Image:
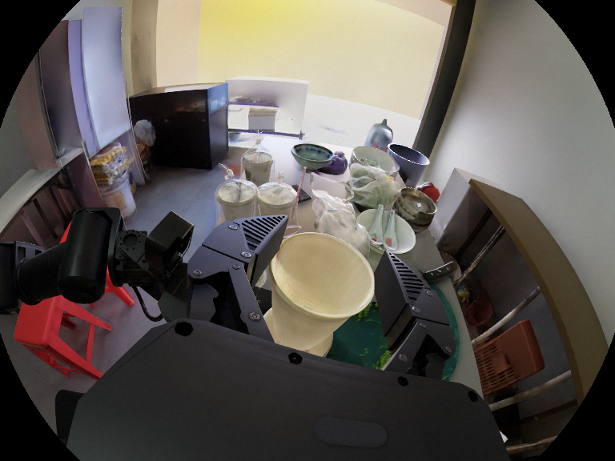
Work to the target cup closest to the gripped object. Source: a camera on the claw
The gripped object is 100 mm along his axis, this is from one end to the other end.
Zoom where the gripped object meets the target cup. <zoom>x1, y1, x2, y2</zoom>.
<zoom>200, 240, 350, 390</zoom>
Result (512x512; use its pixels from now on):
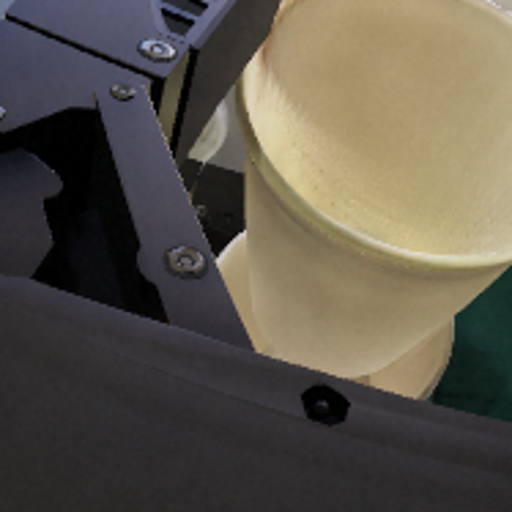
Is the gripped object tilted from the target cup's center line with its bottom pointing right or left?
Left
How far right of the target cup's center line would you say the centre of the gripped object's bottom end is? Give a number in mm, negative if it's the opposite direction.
1.0
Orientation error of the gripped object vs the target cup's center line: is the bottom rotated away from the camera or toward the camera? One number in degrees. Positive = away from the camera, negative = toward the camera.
-5
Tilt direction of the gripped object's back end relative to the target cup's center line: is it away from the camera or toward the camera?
Away
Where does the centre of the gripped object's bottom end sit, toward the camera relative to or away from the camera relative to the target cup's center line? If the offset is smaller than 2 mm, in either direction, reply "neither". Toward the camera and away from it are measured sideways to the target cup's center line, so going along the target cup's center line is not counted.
Away
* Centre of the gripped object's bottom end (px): (335, 300)
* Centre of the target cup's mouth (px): (328, 315)
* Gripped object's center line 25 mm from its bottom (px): (352, 264)
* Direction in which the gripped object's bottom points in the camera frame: [-0.22, 0.76, 0.62]
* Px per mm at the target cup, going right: 3.2
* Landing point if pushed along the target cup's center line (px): (334, 305)
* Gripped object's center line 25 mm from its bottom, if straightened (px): (344, 269)
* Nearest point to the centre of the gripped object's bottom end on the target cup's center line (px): (329, 311)
